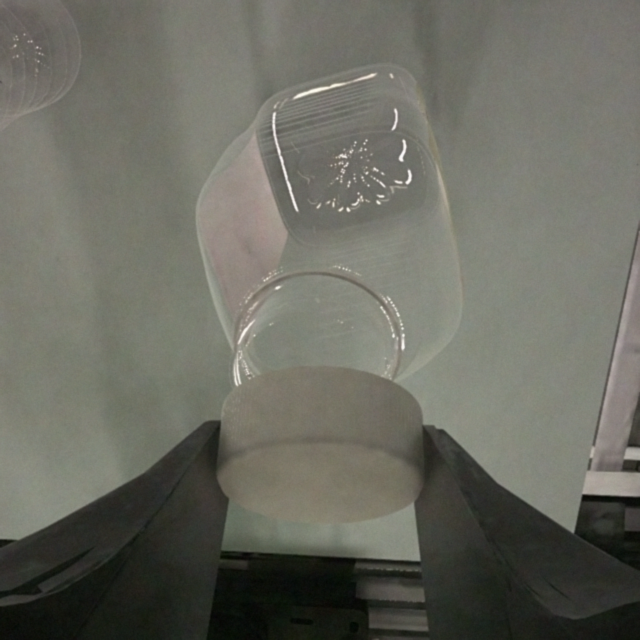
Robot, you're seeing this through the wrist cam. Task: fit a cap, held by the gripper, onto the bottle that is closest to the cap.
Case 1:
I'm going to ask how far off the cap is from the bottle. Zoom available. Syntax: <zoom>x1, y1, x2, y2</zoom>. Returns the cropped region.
<zoom>140, 230, 530, 620</zoom>
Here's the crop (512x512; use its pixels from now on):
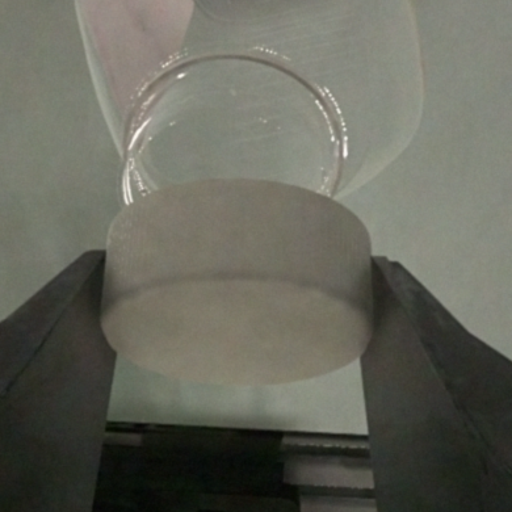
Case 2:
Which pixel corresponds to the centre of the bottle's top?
[224, 199]
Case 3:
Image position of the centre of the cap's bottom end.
[239, 247]
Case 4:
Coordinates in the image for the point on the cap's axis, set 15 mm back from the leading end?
[236, 334]
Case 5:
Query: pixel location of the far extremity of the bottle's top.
[212, 283]
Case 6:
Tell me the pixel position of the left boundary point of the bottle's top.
[120, 183]
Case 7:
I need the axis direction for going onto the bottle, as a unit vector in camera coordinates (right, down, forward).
[0.08, -0.46, 0.88]
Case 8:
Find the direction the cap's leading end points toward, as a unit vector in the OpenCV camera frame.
[0.03, -0.81, 0.59]
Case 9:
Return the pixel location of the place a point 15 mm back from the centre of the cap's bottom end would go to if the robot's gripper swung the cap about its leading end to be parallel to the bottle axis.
[231, 306]
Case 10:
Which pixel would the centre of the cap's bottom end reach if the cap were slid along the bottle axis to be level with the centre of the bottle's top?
[245, 202]
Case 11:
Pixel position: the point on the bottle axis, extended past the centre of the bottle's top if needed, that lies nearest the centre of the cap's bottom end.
[217, 244]
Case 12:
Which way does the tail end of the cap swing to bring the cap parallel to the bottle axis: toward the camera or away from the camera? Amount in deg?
toward, 25.9°
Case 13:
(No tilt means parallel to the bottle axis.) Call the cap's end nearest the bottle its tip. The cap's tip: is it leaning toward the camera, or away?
toward
